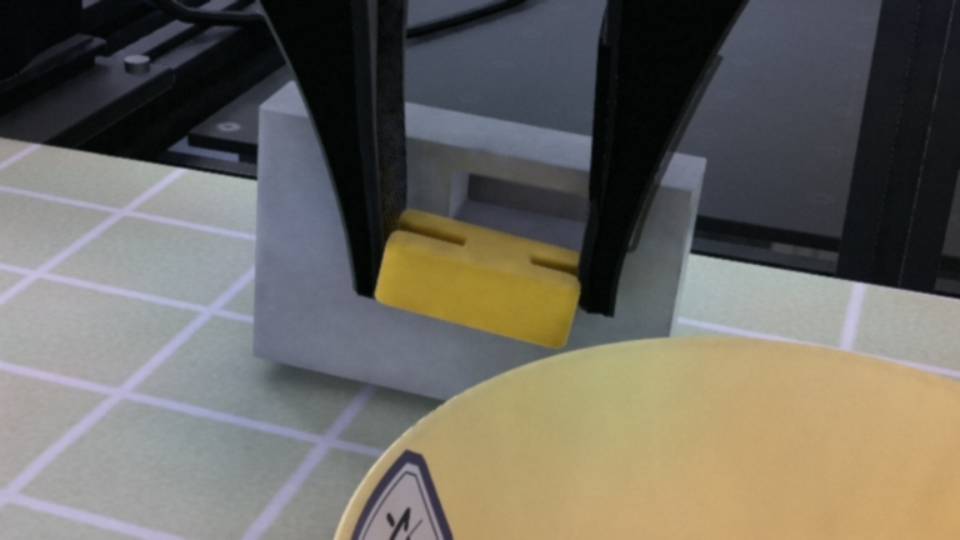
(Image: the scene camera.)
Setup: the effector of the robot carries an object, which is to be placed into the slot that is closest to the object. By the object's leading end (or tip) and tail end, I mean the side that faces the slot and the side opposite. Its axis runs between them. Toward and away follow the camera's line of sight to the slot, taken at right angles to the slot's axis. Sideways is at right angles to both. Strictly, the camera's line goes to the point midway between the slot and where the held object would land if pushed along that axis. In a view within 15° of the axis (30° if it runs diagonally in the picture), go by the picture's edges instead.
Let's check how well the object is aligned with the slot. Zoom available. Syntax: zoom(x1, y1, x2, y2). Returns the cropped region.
zoom(230, 90, 670, 530)
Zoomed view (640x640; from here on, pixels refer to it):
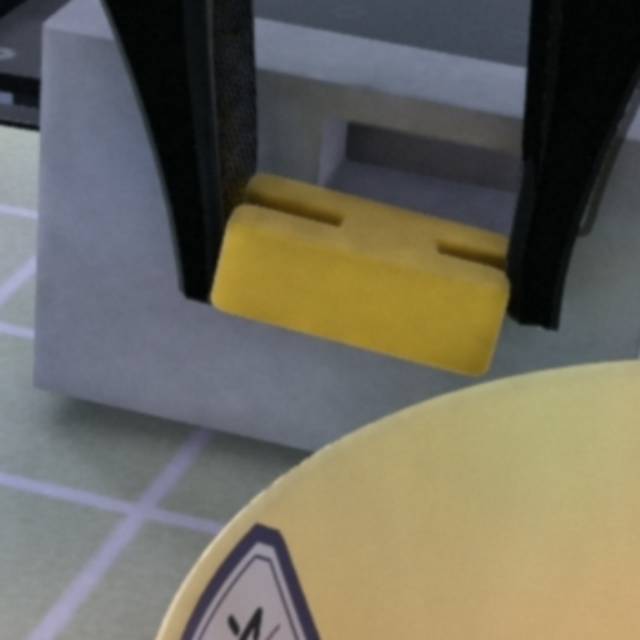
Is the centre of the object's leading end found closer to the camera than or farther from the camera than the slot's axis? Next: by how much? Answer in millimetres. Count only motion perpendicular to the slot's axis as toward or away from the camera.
farther, 4.5 mm
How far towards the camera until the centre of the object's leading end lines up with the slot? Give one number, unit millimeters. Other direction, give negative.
4.5
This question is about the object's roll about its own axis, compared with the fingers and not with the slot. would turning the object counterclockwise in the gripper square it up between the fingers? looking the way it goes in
yes
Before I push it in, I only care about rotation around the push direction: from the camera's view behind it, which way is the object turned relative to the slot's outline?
Clockwise
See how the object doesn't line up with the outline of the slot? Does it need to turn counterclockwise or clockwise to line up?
counterclockwise
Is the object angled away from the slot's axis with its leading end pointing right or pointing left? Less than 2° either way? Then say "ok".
left
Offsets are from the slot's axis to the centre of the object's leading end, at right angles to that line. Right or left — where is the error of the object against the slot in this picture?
Left
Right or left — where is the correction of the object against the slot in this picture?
Right
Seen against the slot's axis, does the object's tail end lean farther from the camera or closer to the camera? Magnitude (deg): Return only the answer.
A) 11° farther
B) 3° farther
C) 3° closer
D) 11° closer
D
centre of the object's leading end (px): (375, 242)
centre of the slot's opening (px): (448, 182)
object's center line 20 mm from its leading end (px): (360, 295)
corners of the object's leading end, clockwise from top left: (257, 168), (515, 236), (493, 316), (238, 249)
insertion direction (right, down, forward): [0.26, -0.42, 0.87]
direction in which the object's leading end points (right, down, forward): [0.10, -0.31, 0.94]
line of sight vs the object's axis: 19°
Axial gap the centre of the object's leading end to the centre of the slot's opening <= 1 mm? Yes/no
no
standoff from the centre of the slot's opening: 16.1 mm
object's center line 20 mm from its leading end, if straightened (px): (332, 312)
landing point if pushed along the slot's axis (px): (407, 193)
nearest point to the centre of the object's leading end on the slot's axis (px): (419, 231)
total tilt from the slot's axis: 12°
